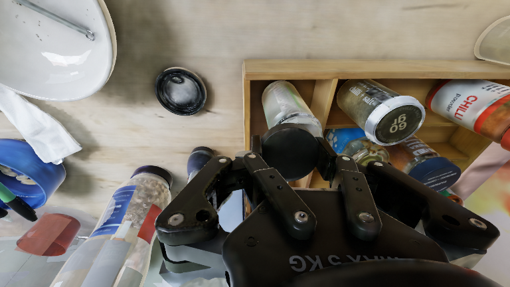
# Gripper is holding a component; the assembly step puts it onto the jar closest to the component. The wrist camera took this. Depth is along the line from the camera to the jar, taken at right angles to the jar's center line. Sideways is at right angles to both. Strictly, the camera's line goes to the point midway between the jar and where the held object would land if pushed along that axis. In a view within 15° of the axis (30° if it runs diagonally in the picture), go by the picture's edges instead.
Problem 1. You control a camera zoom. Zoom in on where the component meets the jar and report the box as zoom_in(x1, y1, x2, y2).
zoom_in(200, 80, 350, 230)
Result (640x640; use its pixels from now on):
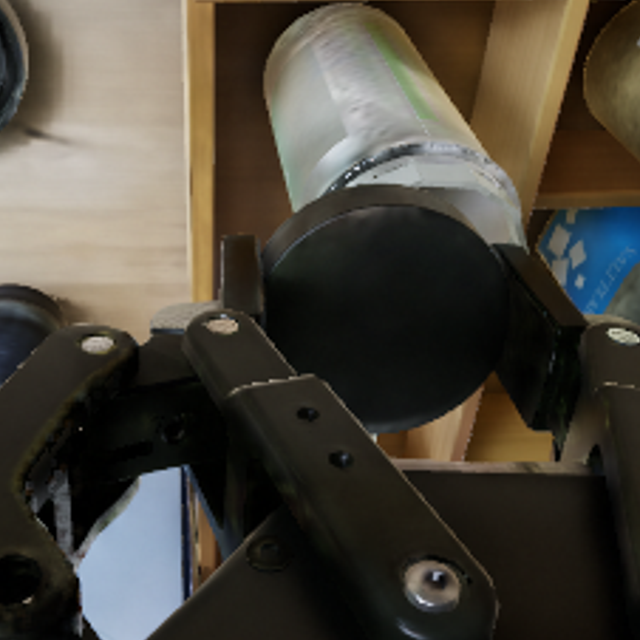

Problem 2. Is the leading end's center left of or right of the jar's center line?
left

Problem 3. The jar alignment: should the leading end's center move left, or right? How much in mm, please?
right, 12.1 mm

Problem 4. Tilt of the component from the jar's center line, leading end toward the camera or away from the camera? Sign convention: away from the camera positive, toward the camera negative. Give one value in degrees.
+12

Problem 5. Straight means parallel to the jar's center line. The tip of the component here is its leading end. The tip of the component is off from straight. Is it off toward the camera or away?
away

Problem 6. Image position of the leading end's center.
(370, 300)

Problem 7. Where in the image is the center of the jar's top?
(423, 270)

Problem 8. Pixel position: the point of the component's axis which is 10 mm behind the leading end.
(380, 323)

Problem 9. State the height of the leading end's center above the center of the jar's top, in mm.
6.0 mm

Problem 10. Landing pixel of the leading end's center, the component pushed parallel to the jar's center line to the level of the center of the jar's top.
(364, 282)

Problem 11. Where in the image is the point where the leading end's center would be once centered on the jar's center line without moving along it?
(431, 288)
